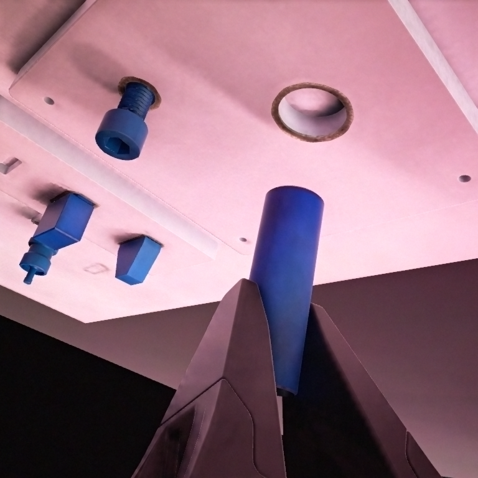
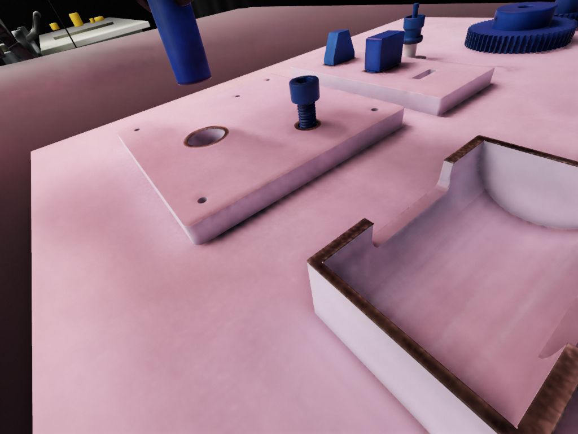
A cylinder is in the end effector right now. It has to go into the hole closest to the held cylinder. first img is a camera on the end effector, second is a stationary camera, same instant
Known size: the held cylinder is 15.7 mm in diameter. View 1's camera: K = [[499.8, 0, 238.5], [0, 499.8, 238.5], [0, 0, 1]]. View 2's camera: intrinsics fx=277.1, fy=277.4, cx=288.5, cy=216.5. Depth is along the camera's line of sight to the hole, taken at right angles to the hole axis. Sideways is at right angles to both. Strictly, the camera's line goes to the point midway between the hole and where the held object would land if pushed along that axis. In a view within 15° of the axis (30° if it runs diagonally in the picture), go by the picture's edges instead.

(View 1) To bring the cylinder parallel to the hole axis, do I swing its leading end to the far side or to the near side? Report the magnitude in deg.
4 degrees to the far side
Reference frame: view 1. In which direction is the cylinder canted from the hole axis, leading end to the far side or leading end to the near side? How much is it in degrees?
4 degrees to the near side
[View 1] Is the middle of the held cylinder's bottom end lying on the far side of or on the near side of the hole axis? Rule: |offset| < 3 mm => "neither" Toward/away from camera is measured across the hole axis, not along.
Far side
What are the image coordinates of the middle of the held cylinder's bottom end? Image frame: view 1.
(294,200)
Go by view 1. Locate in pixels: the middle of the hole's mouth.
(311,114)
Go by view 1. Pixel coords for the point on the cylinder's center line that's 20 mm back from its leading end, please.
(282,269)
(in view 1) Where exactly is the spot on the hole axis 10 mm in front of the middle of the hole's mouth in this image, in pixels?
(306,142)
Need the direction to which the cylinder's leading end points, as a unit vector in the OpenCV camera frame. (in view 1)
[0.19, -0.89, 0.40]
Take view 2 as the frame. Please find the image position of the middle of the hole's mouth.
(206,136)
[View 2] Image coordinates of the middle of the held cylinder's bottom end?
(195,80)
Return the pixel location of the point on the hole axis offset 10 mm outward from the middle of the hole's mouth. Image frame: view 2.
(198,116)
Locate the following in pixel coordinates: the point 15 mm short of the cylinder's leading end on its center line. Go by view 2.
(182,42)
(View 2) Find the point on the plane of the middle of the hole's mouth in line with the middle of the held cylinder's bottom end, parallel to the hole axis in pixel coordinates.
(211,128)
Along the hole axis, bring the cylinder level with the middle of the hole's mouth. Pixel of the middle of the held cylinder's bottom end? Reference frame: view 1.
(307,134)
